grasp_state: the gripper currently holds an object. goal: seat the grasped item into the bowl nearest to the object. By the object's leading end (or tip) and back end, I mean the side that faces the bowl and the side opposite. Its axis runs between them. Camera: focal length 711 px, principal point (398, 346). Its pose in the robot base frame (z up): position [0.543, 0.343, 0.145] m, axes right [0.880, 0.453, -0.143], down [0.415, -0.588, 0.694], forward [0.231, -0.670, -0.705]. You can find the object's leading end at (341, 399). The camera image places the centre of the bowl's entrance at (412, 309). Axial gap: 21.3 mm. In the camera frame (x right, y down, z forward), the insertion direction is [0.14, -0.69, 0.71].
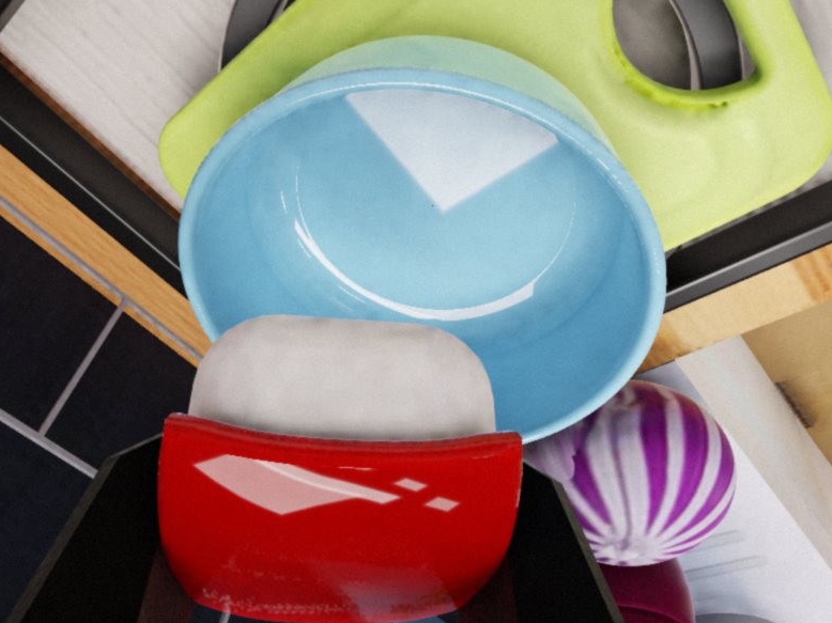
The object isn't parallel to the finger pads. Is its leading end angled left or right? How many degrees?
Left, 0.6°
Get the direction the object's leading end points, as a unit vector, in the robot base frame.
[-0.24, 0.17, -0.96]
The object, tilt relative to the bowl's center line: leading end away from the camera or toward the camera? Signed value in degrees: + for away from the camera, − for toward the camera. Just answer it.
-13.7
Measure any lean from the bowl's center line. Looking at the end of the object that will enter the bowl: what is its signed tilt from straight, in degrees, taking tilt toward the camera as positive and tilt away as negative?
13.7°
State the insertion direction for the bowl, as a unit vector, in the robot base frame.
[0.00, 0.00, -1.00]
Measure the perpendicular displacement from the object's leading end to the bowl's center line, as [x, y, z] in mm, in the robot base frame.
[6.8, 2.5, 0.0]
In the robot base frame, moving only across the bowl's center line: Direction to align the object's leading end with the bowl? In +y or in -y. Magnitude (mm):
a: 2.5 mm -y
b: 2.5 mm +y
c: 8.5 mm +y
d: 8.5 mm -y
b
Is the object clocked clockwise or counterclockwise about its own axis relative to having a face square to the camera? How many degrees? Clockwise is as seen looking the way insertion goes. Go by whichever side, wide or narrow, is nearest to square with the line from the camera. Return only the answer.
Clockwise, 1.5°
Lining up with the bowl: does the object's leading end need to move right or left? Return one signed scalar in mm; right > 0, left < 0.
7.3
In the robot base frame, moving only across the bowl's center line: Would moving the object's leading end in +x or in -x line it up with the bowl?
+x
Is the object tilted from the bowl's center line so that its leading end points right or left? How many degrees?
Left, 10.2°
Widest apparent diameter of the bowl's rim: 464 px
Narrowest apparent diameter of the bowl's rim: 352 px
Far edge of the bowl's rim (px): (376, 442)
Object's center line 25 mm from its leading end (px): (331, 584)
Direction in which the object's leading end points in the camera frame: [0.01, -0.86, 0.50]
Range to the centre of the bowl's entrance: 11.4 cm
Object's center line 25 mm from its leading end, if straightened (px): (297, 562)
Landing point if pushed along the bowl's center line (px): (367, 300)
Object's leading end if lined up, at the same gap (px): (392, 409)
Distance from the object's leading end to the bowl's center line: 7.3 mm
